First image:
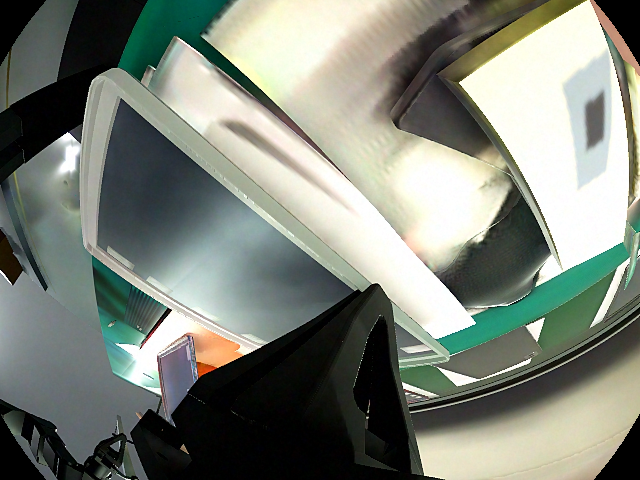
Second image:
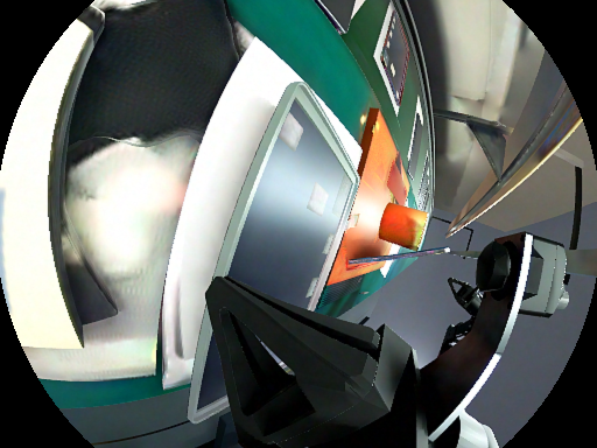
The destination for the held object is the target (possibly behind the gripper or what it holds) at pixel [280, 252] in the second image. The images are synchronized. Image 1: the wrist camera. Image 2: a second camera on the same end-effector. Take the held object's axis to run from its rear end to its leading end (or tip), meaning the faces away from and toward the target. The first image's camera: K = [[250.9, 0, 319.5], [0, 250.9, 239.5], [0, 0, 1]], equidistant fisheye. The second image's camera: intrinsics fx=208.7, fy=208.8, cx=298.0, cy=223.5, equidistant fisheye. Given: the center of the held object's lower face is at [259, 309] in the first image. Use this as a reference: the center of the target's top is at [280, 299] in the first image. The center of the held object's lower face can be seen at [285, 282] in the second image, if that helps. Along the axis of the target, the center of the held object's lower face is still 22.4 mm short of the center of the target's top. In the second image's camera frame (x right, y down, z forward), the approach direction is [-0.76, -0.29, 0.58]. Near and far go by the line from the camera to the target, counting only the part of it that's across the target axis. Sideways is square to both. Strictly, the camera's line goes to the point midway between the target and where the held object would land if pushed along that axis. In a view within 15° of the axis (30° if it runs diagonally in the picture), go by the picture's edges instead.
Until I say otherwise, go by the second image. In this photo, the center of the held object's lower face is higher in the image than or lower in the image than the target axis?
lower

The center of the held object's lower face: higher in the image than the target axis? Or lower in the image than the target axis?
lower

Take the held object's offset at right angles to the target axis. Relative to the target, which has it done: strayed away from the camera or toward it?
toward

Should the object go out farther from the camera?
Yes

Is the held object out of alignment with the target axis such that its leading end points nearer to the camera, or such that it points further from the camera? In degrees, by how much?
nearer, 7 degrees

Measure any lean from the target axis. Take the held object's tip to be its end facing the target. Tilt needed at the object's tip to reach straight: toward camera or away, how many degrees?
Away, 7°

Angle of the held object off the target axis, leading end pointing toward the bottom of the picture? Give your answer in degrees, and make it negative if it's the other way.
+4

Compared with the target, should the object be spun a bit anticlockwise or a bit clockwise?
anticlockwise
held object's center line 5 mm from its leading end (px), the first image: [257, 316]
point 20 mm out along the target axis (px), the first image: [275, 322]
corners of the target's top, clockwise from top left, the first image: [169, 32], [478, 322], [321, 370], [104, 253]
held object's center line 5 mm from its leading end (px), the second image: [290, 285]
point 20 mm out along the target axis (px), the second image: [297, 260]
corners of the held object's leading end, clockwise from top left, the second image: [289, 77], [354, 178], [286, 359], [185, 418]
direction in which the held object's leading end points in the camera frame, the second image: [-0.83, -0.29, 0.47]
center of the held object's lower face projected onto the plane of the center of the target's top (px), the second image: [267, 271]
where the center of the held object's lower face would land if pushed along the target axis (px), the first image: [267, 282]

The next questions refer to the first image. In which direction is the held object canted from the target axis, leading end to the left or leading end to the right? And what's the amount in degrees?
right, 3 degrees

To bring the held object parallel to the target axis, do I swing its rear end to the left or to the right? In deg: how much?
right, 3 degrees

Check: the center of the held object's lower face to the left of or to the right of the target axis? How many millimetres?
left, 12.6 mm

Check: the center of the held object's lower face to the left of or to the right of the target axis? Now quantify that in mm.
left, 12.6 mm

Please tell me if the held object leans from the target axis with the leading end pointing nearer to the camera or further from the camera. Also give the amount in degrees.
nearer, 7 degrees
